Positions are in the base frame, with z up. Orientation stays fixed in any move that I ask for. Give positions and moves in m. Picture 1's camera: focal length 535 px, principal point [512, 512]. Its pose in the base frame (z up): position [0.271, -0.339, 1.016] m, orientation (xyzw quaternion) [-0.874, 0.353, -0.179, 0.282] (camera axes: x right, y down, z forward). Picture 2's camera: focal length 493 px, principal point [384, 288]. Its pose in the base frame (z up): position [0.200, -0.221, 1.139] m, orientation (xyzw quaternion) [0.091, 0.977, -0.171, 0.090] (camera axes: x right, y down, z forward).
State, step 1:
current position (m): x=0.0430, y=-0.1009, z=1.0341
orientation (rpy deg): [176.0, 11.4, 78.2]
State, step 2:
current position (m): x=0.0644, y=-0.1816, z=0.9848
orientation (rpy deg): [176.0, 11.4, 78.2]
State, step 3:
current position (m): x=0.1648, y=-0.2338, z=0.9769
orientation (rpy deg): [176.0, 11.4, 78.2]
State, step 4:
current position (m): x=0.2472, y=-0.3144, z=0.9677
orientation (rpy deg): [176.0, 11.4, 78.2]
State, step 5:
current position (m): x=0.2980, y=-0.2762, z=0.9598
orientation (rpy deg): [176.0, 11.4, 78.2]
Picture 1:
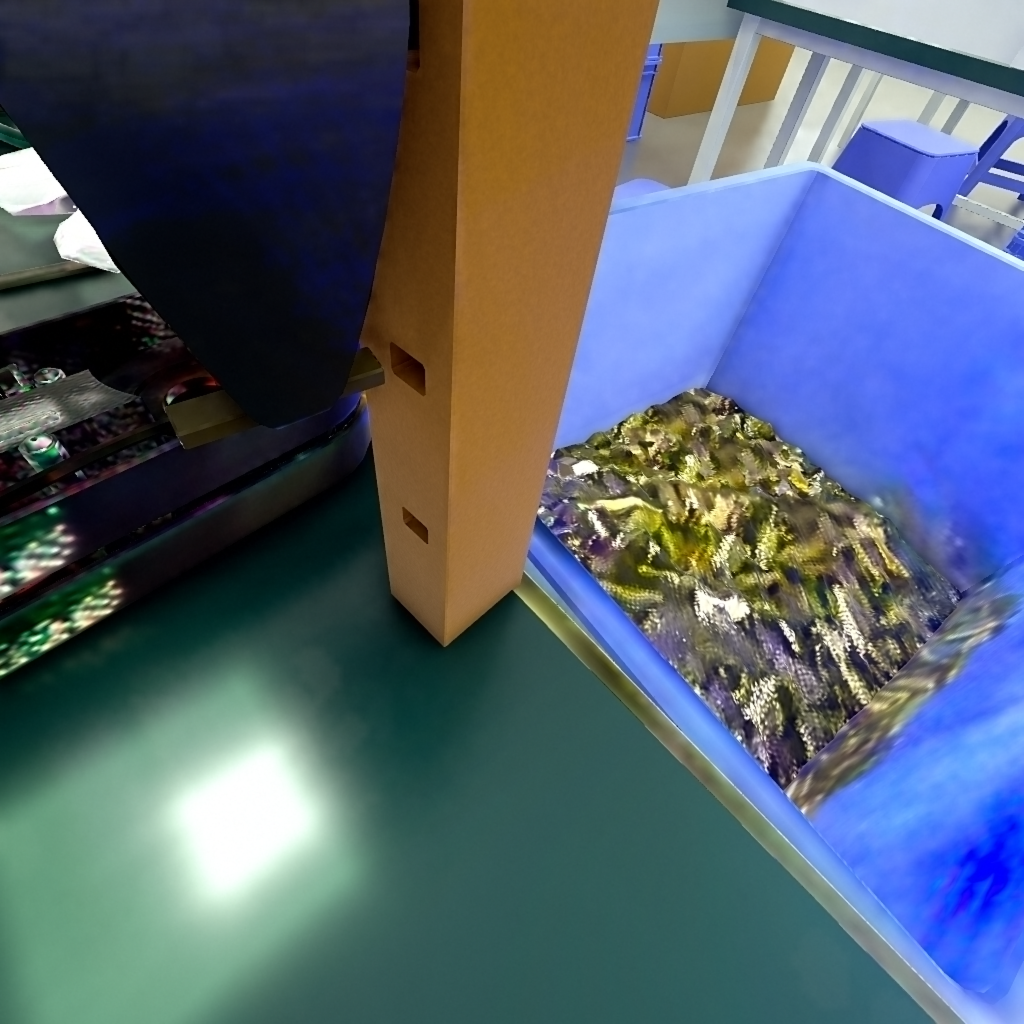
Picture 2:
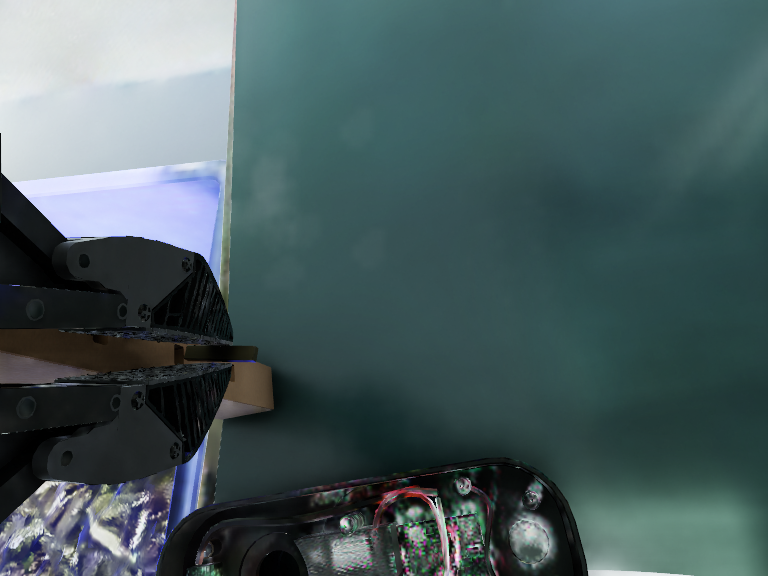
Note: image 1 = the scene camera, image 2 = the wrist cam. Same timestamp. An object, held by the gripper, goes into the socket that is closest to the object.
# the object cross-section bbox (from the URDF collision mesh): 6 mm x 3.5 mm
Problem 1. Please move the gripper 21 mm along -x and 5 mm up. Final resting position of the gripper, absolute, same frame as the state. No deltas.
x=0.2770, y=-0.2762, z=0.9648
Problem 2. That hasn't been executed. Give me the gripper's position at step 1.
x=0.0430, y=-0.1009, z=1.0341
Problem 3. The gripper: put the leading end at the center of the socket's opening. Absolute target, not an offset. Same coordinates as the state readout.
x=0.3036, y=-0.2768, z=0.9567
